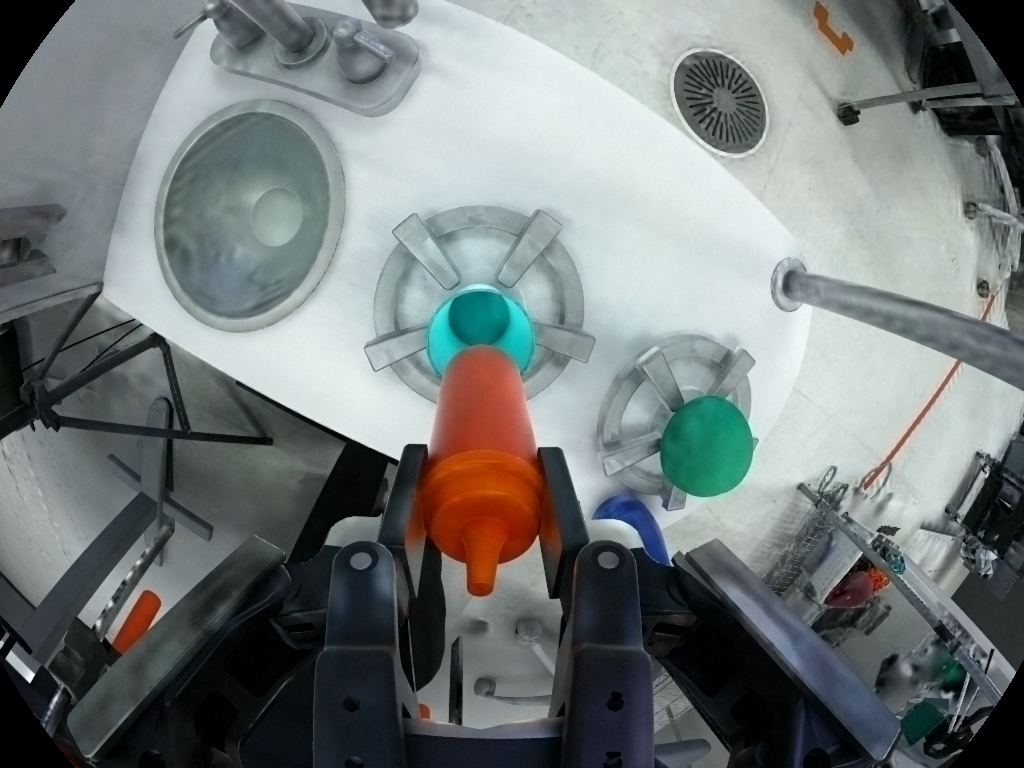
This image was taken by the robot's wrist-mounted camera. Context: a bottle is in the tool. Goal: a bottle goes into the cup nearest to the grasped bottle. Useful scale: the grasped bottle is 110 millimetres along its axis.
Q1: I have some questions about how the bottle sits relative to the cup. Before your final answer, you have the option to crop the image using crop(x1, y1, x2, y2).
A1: crop(250, 140, 670, 560)
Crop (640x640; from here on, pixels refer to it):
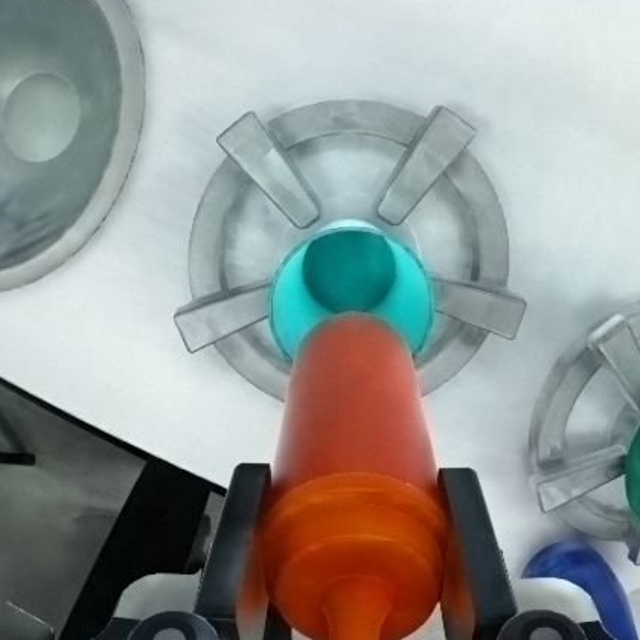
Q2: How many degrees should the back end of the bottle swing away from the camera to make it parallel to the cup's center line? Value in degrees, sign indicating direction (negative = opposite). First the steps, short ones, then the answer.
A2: If it were straight, the bottle would be seen about 20° from end-on
It's seen about 20° from end-on
Its back end leans 20 - 20 = 0°
Final answer: 0
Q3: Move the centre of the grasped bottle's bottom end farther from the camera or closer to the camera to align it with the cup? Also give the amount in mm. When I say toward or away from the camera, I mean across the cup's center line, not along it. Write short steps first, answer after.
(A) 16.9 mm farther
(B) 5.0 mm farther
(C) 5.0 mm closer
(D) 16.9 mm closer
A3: Leading end at [352, 368], cup at [351, 310]
Gap along the axis ≈ 2.2 mm
Pushed straight in, it lands at [352, 365]
Its miss has a component of 55.5 px farther from the camera
Scale that way ≈ 3.28 px/mm
Offset = 55.5 / 3.28 = 16.9 mm
Final answer: D
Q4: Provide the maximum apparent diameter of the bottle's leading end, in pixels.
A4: 118 px
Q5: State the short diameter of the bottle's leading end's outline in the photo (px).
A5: 110 px
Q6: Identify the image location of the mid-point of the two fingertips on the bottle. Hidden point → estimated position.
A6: [356, 507]
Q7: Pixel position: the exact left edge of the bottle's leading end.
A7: [293, 372]
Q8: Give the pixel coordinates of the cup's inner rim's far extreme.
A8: [355, 384]
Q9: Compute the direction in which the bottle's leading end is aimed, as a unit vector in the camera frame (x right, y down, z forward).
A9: [-0.10, -0.35, 0.93]
